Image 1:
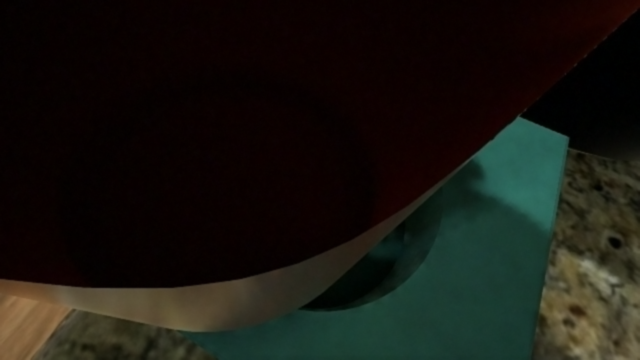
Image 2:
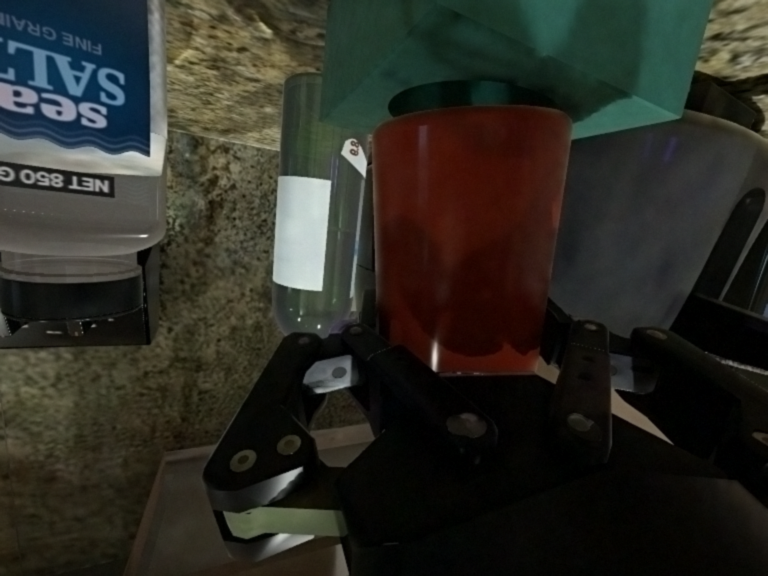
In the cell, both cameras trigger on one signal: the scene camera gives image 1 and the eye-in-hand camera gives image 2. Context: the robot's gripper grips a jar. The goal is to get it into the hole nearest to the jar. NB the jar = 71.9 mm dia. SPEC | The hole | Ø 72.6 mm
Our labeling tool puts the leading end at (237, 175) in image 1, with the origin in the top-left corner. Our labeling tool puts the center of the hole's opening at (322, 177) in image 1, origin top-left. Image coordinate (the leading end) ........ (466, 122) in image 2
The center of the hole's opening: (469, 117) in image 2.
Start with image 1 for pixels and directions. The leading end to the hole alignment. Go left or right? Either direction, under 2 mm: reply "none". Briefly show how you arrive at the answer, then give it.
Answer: Leading end at (237, 175), hole at (322, 177)
Gap along the axis ≈ 9.1 mm
Pushed straight in, it lands at (244, 188)
Its miss has a component of 77.9 px left
Scale that way ≈ 3.41 px/mm
Offset = 77.9 / 3.41 = 22.8 mm
Answer: right

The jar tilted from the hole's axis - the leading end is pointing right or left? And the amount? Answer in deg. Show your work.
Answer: Leading end at (237, 175)
30 mm back along its center line: (224, 81)
If it were straight, that would be at (194, 96)
The difference has a component of 30.8 px right
At about 6.28 px/mm, that's 30.8 / 6.28 = 4.9 mm
Its rear end leans asin(4.9 / 30) = 9° that way, so its leading end points left
Answer: 9 degrees left

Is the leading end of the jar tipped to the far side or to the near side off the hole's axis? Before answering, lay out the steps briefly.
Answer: Leading end at (237, 175)
30 mm back along its center line: (224, 81)
If it were straight, that would be at (194, 96)
The difference has a component of 12.9 px to the far side
At about 4.64 px/mm, that's 12.9 / 4.64 = 2.8 mm
Its rear end leans asin(2.8 / 30) = 5° that way, so its leading end points to the near side
Answer: near side
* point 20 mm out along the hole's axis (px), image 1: (326, 141)
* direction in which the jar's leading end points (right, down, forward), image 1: [-0.18, 0.52, 0.84]
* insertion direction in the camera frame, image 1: [-0.04, 0.41, 0.91]
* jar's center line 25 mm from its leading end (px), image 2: (462, 191)
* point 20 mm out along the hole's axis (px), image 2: (462, 164)
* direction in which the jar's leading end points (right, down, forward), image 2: [-0.02, -0.95, -0.32]
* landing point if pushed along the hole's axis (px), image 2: (470, 96)
